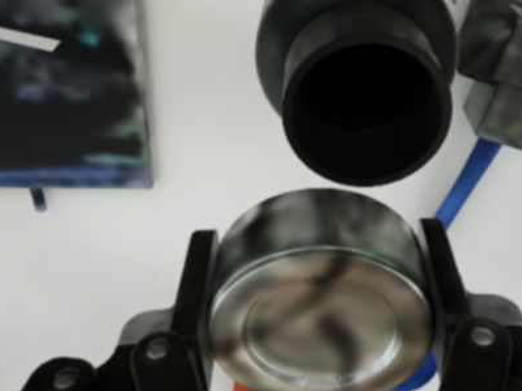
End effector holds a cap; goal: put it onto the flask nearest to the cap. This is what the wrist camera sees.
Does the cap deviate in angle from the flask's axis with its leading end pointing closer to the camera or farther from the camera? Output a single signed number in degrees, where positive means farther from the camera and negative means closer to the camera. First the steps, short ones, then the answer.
Leading end at [319, 269]
20 mm back along its center line: [321, 327]
If it were straight, that would be at [320, 322]
The difference has a component of 6.0 px farther from the camera
At about 3.12 px/mm, that's 6.0 / 3.12 = 1.9 mm
Its rear end leans asin(1.9 / 20) = 5° that way, so its leading end points closer to the camera
So: -5

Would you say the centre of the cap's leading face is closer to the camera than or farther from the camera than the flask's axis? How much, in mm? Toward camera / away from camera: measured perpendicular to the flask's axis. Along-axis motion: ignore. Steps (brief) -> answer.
Leading end at [319, 269], flask at [367, 114]
Gap along the axis ≈ 23.8 mm
Pushed straight on, it lands at [318, 219]
Its miss has a component of 99.5 px farther from the camera
Scale that way ≈ 2.91 px/mm
Offset = 99.5 / 2.91 = 34.2 mm
So: farther, 34.2 mm

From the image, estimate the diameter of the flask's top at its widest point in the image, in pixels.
173 px

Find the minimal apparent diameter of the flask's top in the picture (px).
153 px

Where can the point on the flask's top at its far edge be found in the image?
[372, 188]

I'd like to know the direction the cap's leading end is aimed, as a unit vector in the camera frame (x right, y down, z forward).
[-0.01, -0.48, 0.88]

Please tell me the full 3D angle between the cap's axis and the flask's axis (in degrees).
6°
